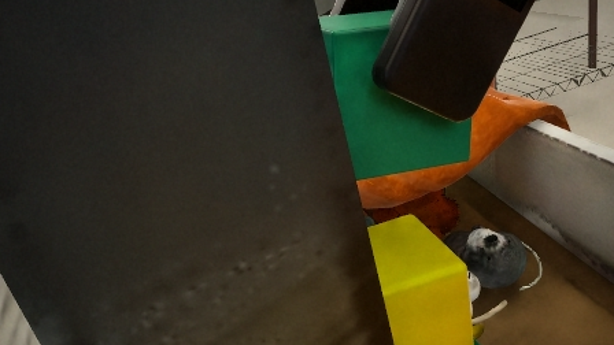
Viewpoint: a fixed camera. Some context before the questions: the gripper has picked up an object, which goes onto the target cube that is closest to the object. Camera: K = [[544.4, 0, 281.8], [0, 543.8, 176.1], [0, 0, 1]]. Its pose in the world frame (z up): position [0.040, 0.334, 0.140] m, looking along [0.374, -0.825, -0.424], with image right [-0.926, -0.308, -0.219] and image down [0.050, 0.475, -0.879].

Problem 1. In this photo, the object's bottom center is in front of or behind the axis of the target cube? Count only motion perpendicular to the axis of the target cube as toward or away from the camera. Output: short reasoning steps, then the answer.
Bottom at [376, 152], target cube at [384, 251]
Gap along the axis ≈ 29.5 mm
Pushed straight on, it lands at [393, 258]
Its miss has a component of 8.1 px toward the viewer
Scale that way ≈ 2.32 px/mm
Offset = 8.1 / 2.32 = 3.5 mm
Final answer: In front
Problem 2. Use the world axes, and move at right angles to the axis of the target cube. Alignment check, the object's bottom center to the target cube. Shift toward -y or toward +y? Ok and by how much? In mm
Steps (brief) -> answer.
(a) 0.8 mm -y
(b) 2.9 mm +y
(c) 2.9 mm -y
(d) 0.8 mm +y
Move to the right ≈ -2.0 mm, along [-0.97, -0.24, 0.00]
Move away from the viewer ≈ 3.5 mm, along [0.24, -0.97, 0.00]
y: -2.0 × -0.24 + 3.5 × -0.97 = -2.9 mm
Final answer: c
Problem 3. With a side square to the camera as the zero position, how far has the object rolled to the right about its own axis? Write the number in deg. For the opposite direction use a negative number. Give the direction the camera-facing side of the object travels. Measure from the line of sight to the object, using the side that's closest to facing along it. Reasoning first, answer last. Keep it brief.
Across its bottom, its midline runs from [314, 162] to [434, 142]
Square to the camera, that would run from [311, 153] to [443, 150]
So it's rolled about 24° to the right
Final answer: 24
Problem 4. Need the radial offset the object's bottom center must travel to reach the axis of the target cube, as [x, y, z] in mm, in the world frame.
[2.8, -2.9, 0.0]
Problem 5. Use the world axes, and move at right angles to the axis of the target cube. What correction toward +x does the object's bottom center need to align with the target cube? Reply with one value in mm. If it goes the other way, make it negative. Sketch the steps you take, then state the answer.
Move to the right ≈ -2.0 mm, along [-0.97, -0.24, 0.00]
Move away from the viewer ≈ 3.5 mm, along [0.24, -0.97, 0.00]
x: -2.0 × -0.97 + 3.5 × 0.24 = 2.8 mm
Final answer: 2.8
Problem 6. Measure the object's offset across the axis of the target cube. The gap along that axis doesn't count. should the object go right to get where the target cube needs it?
no
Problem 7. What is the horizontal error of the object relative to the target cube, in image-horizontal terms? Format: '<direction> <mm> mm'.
right 2.0 mm
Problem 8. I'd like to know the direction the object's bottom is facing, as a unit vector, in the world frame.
[0.11, 0.12, -0.99]
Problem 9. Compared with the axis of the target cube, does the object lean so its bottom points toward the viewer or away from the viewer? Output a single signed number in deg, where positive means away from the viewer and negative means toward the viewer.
-5
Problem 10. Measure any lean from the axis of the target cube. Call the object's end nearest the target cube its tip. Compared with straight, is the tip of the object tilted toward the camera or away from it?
The tip is tilted 5° toward the camera.
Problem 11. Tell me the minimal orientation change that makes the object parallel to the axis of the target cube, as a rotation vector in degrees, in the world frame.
[-7, 7, 0]
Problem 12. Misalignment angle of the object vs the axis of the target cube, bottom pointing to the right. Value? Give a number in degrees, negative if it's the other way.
-8
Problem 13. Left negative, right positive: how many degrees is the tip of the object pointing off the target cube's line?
-8°
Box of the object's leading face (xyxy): [295, 127, 471, 185]
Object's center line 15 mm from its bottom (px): [375, 86]
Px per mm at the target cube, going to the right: 4.0
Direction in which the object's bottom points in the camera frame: [0.07, 0.93, 0.36]
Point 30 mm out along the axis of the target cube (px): [366, 145]
